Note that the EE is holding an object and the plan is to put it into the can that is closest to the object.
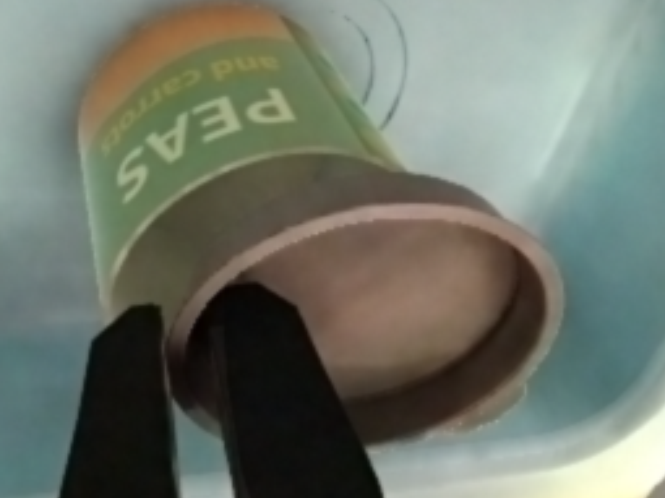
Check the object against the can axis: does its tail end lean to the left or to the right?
Left
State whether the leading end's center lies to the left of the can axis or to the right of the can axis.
Right
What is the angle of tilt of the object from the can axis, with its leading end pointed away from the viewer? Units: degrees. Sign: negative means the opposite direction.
-1
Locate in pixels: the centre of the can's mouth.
(277, 288)
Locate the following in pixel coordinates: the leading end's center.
(352, 298)
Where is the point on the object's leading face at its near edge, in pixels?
(306, 184)
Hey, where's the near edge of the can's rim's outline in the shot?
(221, 172)
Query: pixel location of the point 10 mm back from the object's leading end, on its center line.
(366, 347)
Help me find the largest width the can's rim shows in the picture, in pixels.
337 px
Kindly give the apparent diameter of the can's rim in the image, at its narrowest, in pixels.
226 px
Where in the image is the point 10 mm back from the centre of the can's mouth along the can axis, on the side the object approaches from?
(294, 330)
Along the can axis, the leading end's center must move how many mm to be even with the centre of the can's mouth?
7.8 mm
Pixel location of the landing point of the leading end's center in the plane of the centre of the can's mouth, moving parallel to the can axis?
(336, 267)
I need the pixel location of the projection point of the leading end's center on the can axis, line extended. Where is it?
(290, 321)
